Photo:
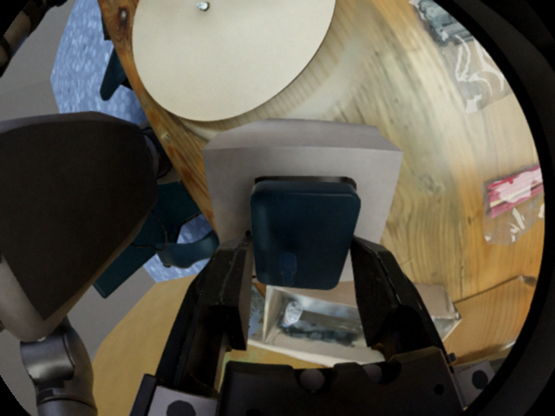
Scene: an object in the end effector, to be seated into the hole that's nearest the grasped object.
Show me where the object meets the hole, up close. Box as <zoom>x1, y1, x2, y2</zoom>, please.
<zoom>220, 110, 430, 320</zoom>
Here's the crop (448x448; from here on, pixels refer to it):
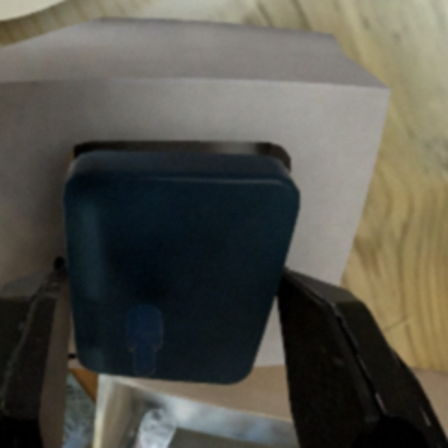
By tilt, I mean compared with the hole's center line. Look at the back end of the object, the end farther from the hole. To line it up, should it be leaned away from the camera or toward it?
Away
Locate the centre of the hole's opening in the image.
[174, 259]
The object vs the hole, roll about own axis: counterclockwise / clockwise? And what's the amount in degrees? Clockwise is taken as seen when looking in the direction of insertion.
Clockwise, 1°
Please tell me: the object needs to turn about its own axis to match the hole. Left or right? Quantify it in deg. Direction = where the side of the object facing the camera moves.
Left, 1°
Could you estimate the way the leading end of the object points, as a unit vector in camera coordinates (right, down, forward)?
[0.03, -0.51, 0.86]
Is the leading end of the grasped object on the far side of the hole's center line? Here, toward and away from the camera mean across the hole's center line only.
No
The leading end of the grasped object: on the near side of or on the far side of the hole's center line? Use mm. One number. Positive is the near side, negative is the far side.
+3
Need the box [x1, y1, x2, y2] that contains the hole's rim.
[63, 140, 290, 342]
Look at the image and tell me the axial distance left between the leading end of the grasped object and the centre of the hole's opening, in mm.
8 mm
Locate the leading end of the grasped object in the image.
[173, 270]
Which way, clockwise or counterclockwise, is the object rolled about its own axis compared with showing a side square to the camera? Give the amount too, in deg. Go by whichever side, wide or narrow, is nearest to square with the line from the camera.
Clockwise, 8°
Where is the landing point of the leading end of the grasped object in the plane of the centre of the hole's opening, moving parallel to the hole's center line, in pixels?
[171, 249]
